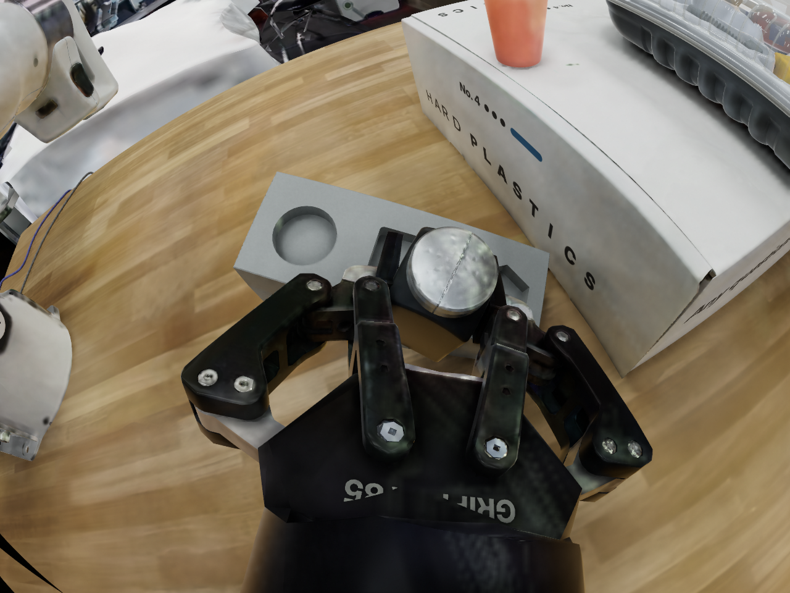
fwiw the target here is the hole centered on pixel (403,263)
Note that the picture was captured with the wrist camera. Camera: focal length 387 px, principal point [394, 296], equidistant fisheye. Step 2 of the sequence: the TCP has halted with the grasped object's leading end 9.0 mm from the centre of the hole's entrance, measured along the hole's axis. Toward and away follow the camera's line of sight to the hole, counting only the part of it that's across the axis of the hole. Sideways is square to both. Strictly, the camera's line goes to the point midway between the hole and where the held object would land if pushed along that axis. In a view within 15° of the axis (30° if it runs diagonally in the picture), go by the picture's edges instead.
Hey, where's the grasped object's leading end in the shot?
[421, 316]
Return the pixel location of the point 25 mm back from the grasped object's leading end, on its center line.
[430, 302]
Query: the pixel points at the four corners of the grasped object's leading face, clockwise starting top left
[405, 271], [466, 302], [438, 363], [373, 330]
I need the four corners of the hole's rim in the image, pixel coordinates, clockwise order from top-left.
[380, 225], [443, 244], [427, 304], [361, 284]
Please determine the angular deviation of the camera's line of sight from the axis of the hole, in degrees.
22
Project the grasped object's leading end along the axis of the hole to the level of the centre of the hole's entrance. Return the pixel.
[418, 320]
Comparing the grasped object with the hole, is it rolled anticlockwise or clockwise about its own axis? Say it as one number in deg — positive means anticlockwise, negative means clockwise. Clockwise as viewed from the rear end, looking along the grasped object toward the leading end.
-11
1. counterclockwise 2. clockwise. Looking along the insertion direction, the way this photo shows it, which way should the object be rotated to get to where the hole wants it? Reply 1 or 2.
1
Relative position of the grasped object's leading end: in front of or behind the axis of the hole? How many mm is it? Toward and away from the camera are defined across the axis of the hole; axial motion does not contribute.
24.9 mm in front
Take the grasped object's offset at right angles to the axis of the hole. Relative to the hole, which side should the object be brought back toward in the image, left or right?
Left
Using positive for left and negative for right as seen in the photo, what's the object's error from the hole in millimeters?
-19.8 mm
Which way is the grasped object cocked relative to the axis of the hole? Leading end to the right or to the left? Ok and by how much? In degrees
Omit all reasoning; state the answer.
1 deg right
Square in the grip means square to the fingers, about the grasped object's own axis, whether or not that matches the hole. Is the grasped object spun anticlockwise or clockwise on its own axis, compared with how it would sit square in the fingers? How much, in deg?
16 deg clockwise
